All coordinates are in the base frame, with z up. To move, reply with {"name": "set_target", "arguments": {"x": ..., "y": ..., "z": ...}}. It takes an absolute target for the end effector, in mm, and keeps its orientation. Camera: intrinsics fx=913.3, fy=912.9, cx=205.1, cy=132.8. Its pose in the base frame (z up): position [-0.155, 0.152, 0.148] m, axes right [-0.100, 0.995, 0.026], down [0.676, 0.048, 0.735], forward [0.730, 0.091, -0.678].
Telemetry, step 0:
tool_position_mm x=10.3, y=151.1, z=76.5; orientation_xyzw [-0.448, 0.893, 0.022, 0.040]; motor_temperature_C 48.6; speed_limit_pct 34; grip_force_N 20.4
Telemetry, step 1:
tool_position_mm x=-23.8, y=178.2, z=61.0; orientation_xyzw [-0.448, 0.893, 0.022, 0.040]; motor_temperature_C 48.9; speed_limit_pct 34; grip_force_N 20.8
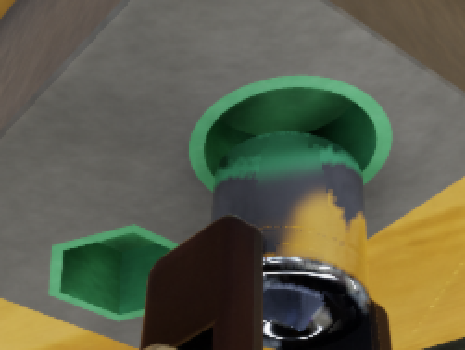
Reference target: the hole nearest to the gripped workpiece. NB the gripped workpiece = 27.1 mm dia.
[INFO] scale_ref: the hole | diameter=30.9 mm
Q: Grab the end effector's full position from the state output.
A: x=-23.8, y=178.2, z=61.0
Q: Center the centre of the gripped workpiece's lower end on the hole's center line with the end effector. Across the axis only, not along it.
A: {"name": "set_target", "arguments": {"x": -31.0, "y": 177.4, "z": 61.0}}
